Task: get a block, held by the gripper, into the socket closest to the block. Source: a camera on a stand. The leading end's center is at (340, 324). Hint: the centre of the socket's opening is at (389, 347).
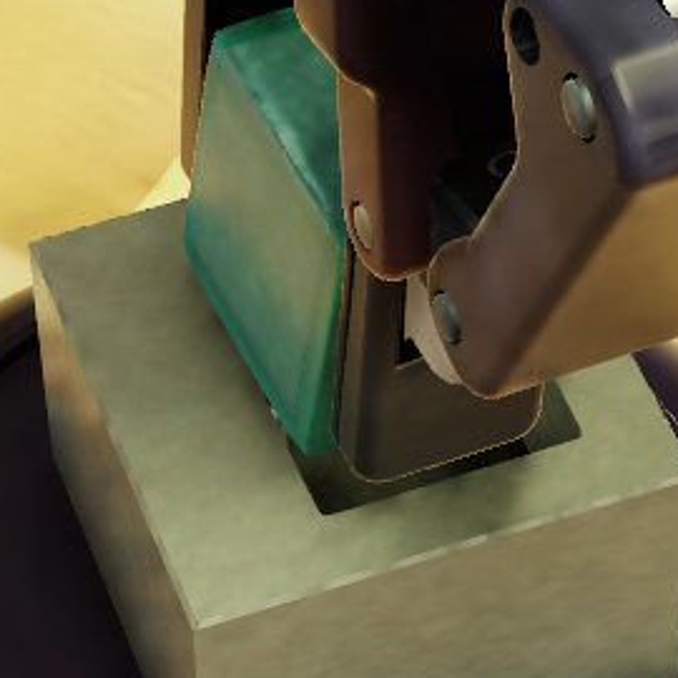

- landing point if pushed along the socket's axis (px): (340, 347)

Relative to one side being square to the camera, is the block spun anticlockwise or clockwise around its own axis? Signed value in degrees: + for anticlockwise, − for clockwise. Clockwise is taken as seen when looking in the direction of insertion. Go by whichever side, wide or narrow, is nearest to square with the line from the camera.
+32
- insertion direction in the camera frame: [0.03, 0.62, 0.79]
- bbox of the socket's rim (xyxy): [201, 187, 585, 518]
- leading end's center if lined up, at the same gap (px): (389, 324)

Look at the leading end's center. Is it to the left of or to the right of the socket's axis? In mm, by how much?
left, 5.4 mm

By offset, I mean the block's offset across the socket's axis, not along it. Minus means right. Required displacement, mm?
-5.4 mm

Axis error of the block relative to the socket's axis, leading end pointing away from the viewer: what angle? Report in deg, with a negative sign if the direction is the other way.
-2

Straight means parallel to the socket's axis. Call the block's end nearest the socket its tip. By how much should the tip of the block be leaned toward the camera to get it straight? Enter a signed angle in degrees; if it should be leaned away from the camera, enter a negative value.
-2°

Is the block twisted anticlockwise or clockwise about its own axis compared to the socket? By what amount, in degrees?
anticlockwise, 6 deg

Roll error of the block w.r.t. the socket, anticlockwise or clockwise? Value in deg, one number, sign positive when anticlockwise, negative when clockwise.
+6

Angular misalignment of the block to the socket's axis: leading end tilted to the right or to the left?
left

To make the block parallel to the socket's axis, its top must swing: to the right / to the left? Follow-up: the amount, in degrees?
left, 6 deg
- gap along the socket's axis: 4.0 mm
